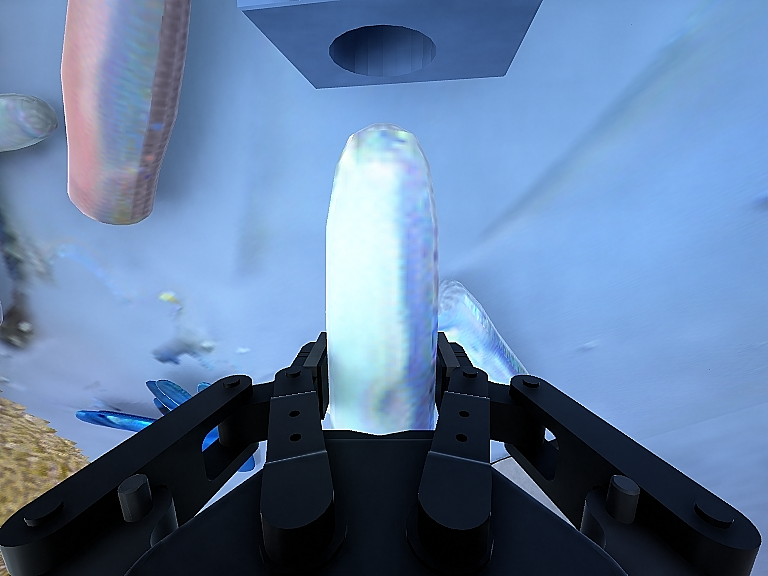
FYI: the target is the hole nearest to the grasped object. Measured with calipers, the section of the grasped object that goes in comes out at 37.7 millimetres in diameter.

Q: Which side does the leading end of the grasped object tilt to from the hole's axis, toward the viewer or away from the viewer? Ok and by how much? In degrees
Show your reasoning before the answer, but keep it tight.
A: If it were straight, the grasped object would be seen about 76° from end-on
It's seen about 76° from end-on
Its back end leans 76 - 76 = 0°
Answer: 0 degrees
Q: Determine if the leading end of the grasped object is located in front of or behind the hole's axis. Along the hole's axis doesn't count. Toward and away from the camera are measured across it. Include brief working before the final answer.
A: Leading end at (383, 127), hole at (382, 54)
Gap along the axis ≈ 26.0 mm
Pushed straight in, it lands at (382, 46)
Its miss has a component of 8.8 px toward the viewer
Scale that way ≈ 1.37 px/mm
Offset = 8.8 / 1.37 = 6.4 mm
Answer: in front
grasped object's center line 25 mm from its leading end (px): (383, 198)
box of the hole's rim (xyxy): [329, 25, 436, 76]
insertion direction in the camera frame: [-0.01, -0.98, -0.22]
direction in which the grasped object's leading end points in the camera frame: [0.00, -0.98, -0.21]
